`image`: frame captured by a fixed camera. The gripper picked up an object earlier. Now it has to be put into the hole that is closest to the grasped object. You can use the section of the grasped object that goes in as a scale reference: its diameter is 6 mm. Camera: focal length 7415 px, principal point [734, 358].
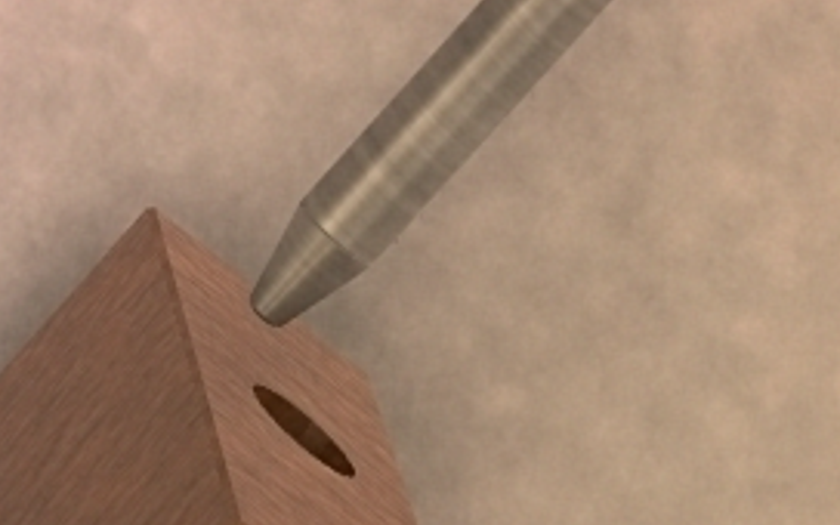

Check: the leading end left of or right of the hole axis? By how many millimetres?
Left, 6.7 mm
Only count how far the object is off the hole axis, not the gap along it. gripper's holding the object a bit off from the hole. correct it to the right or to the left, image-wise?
to the right
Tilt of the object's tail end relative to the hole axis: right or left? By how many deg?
Right, 0.3 degrees
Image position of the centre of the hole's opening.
[304, 430]
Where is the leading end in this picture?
[262, 315]
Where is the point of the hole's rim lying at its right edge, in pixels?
[355, 476]
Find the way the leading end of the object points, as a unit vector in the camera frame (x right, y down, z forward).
[-0.67, 0.73, 0.17]
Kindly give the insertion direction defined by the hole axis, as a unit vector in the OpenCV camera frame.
[-0.66, 0.73, 0.15]
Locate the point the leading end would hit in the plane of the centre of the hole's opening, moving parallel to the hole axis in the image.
[219, 363]
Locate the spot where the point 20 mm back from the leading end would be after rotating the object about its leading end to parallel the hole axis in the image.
[475, 77]
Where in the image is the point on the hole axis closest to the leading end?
[346, 383]
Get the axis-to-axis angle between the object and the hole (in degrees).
1.0 degrees
